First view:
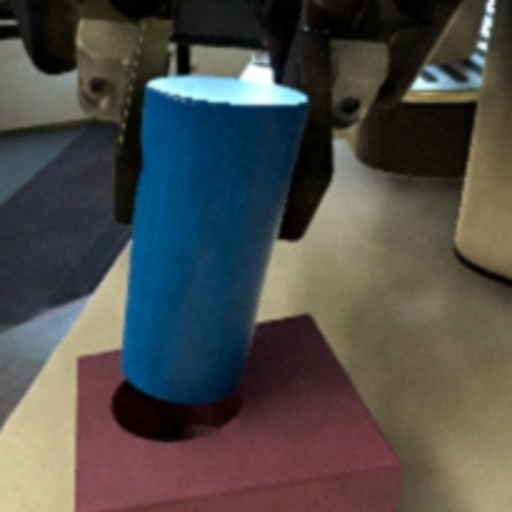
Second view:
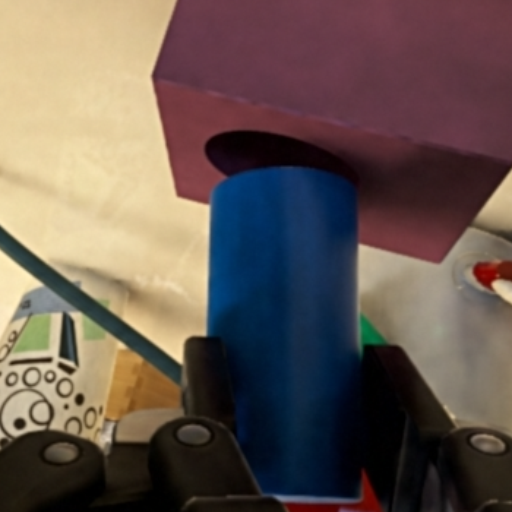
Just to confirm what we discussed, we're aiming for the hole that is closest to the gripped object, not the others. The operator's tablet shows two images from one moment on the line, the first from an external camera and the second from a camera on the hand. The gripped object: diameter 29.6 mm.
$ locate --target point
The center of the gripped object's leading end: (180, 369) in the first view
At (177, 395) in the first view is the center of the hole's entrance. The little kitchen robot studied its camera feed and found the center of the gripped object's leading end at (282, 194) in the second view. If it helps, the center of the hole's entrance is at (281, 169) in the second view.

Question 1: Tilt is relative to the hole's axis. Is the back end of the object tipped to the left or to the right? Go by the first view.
right

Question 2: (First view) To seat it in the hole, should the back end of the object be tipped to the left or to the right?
left

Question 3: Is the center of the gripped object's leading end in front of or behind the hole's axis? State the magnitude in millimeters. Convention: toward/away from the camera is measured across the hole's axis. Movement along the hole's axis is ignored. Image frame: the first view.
behind, 2.4 mm

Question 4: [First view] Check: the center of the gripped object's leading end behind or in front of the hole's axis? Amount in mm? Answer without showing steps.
behind, 2.4 mm
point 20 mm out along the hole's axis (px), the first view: (165, 327)
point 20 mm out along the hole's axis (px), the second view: (254, 258)
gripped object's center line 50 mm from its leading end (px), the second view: (281, 441)
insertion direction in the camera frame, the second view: [0.30, -0.94, 0.19]
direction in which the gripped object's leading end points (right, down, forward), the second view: [0.04, -0.97, 0.24]
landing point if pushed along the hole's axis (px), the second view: (291, 167)
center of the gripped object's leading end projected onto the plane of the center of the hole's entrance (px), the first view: (183, 388)
